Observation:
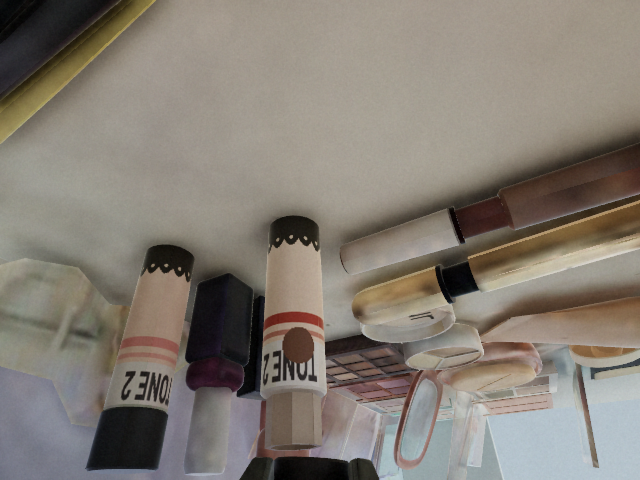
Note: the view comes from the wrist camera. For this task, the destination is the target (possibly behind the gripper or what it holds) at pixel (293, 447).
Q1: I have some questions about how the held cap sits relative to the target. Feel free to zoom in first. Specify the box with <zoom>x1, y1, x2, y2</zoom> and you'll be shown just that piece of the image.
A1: <zoom>230, 310, 400, 480</zoom>
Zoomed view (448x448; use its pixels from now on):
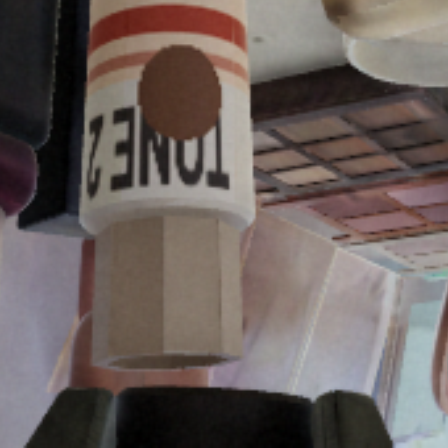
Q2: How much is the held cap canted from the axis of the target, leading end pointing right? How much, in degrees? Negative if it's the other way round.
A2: 5
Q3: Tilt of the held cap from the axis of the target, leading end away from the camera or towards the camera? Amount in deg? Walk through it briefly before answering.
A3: If it were straight, the held cap would be seen about 85° from end-on
It's seen about 86° from end-on
Its tail end leans 86 - 85 = 1° away from the camera, so its leading end points towards the camera
Answer: towards, 1°
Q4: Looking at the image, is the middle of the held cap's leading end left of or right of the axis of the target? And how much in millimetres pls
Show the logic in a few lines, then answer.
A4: Leading end at (216, 395), target at (167, 362)
Gap along the axis ≈ 3.2 mm
Pushed straight on, it lands at (216, 358)
Its miss has a component of 48.5 px right
Scale that way ≈ 10.01 px/mm
Offset = 48.5 / 10.01 = 4.8 mm
Answer: right, 4.8 mm
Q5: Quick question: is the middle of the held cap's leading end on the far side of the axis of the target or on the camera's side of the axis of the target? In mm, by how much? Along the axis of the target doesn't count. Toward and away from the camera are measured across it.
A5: camera's side, 1.8 mm
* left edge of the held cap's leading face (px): (115, 389)
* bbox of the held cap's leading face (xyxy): [115, 385, 317, 404]
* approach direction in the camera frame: [-0.04, -0.82, 0.57]
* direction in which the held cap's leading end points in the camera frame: [0.04, -0.83, 0.56]
